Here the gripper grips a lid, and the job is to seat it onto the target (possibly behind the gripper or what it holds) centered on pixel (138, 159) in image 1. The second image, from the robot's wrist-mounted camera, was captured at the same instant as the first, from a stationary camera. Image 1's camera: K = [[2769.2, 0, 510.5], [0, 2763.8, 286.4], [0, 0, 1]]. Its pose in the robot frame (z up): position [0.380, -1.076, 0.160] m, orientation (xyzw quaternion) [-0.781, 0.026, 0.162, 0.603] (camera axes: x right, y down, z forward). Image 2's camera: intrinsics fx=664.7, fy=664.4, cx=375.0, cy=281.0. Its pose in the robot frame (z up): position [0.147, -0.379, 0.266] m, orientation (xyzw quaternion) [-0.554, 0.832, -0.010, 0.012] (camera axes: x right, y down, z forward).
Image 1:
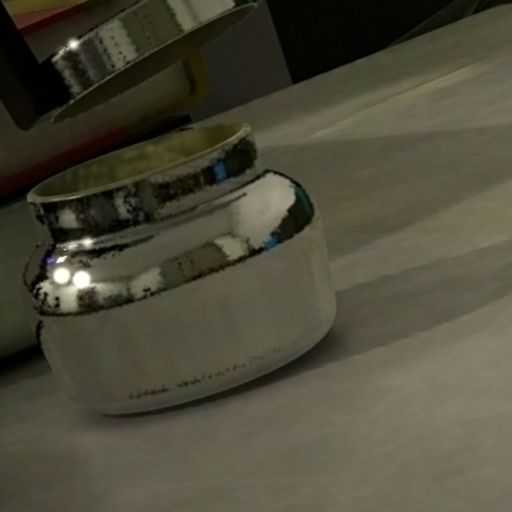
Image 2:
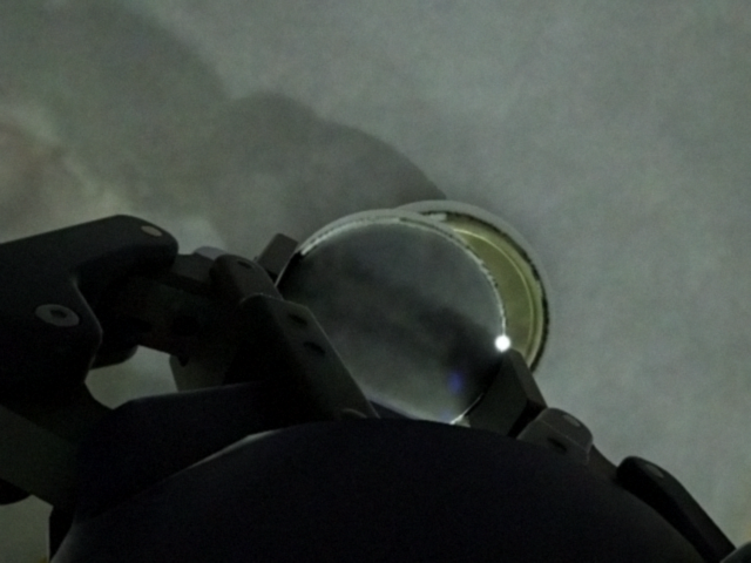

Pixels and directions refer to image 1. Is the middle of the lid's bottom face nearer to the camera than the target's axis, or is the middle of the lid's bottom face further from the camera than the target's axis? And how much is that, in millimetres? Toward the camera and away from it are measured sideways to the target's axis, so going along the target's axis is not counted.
14.1 mm further
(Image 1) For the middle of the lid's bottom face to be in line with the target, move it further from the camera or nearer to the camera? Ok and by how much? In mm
14.1 mm nearer
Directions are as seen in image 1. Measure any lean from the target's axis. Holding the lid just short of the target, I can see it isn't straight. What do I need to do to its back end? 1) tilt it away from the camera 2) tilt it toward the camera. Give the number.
2
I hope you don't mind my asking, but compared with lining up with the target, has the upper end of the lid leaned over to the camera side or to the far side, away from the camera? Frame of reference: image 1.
Far side
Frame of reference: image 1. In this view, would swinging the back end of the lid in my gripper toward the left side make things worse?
Yes
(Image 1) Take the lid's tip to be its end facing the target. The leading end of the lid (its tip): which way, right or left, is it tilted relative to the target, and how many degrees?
Right, 12°
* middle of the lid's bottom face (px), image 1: [154, 63]
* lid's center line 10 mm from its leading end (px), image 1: [135, 31]
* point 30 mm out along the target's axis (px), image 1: [101, 50]
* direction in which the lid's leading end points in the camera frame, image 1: [0.50, 0.86, 0.05]
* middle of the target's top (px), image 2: [445, 317]
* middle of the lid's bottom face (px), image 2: [386, 321]
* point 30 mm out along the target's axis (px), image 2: [455, 320]
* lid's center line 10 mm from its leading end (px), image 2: [386, 333]
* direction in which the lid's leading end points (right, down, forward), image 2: [0.01, -0.26, 0.97]
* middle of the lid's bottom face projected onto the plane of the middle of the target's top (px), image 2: [385, 319]
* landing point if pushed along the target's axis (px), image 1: [178, 138]
